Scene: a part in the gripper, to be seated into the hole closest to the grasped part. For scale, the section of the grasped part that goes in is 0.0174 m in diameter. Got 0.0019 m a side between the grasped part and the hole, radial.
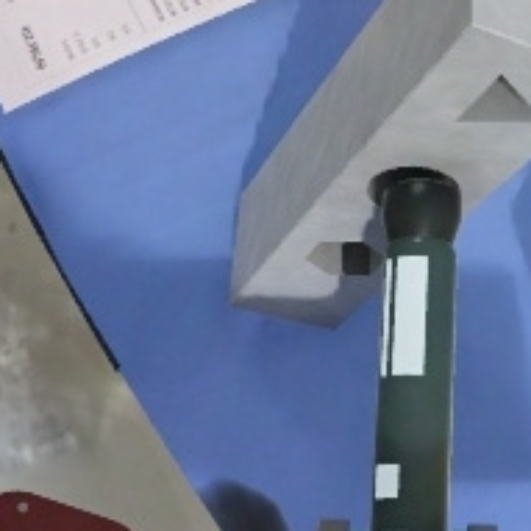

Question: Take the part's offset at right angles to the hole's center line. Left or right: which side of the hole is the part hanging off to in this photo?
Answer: right
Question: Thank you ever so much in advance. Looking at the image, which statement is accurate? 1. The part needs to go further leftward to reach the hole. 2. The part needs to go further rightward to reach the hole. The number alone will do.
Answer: 1
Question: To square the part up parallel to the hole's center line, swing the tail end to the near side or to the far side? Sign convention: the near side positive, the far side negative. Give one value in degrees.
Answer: 9.7
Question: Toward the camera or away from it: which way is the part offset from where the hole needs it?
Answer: Toward
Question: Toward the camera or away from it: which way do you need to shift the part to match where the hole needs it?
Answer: Away
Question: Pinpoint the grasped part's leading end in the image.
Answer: (423, 188)
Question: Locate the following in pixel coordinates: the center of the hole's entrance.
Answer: (413, 191)
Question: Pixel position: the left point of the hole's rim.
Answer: (366, 190)
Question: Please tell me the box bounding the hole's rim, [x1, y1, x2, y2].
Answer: [366, 166, 460, 214]
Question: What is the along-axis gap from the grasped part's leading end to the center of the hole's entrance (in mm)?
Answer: 2 mm
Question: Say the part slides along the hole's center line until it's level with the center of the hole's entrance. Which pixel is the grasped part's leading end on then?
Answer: (423, 182)
